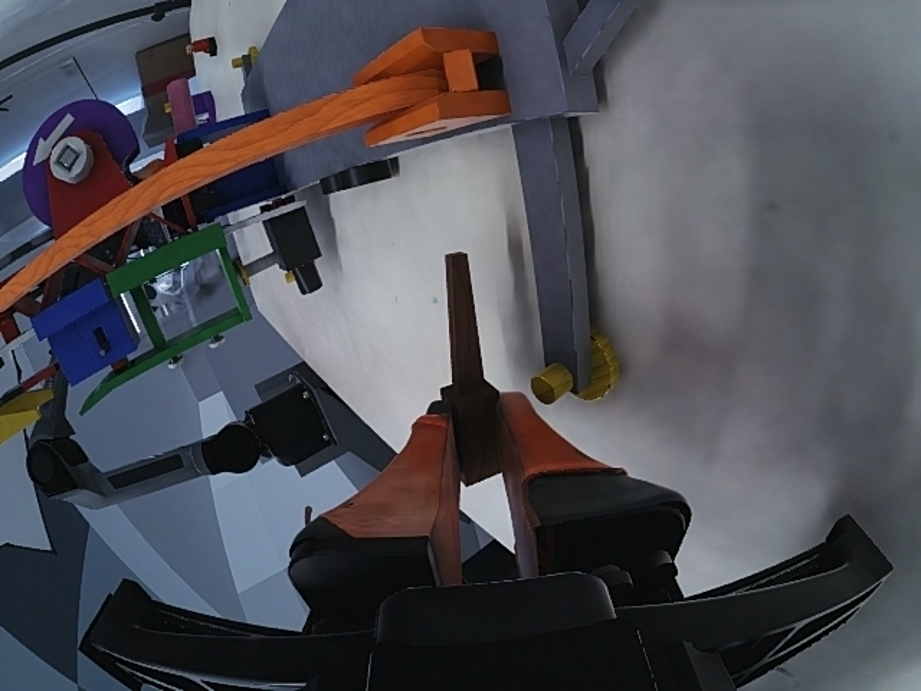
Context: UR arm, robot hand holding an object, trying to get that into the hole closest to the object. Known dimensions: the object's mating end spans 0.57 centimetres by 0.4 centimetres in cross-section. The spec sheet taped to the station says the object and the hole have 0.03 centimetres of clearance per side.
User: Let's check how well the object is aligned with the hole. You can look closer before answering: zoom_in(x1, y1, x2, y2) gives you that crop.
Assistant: zoom_in(300, 100, 670, 470)
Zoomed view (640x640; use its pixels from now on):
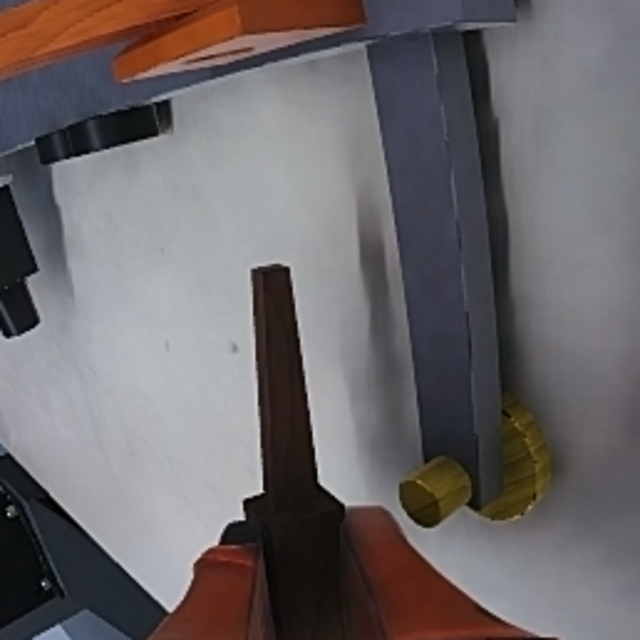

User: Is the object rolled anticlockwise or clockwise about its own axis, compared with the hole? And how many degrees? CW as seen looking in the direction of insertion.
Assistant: Unclear from this view: somewhere between 53° clockwise and 22° clockwise. I'd look again from closer, or from another side.

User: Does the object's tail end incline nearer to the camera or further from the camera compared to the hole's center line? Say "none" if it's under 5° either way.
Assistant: none

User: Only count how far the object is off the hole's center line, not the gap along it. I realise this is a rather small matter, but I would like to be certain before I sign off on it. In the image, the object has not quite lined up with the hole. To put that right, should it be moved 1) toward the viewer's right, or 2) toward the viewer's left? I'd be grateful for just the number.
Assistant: 2

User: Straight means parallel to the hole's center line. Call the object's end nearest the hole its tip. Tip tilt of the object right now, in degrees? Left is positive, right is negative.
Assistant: -7°

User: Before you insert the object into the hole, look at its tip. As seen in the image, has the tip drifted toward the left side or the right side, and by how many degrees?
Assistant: The right side, 7 degrees

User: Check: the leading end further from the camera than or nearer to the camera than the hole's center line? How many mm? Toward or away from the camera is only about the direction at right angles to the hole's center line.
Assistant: Unclear from this view: probably between 9 mm nearer and 8 mm further. A closer look or another angle would help.

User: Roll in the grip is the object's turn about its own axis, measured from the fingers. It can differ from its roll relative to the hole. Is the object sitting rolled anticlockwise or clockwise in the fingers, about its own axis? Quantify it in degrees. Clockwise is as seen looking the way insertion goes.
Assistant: Unclear from this view: somewhere between 29° clockwise and 2° anticlockwise. I'd look again from closer, or from another side.

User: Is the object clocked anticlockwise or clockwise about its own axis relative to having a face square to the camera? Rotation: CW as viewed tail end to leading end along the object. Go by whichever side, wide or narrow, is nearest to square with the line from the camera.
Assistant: Clockwise

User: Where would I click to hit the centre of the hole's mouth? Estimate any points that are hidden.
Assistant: (217, 55)

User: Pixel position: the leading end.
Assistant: (270, 267)

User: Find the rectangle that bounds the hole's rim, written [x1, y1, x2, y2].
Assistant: [184, 46, 249, 63]

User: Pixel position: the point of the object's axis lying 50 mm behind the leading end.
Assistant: (297, 549)

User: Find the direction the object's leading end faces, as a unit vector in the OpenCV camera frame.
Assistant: [-0.09, -0.91, -0.41]

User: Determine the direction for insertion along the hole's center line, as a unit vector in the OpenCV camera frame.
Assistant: [-0.21, -0.88, -0.44]

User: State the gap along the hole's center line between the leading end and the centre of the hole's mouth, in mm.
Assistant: 32 mm

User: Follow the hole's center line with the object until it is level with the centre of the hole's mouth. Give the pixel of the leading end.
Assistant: (222, 54)

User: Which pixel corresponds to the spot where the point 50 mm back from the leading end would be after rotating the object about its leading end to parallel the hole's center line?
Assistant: (328, 540)
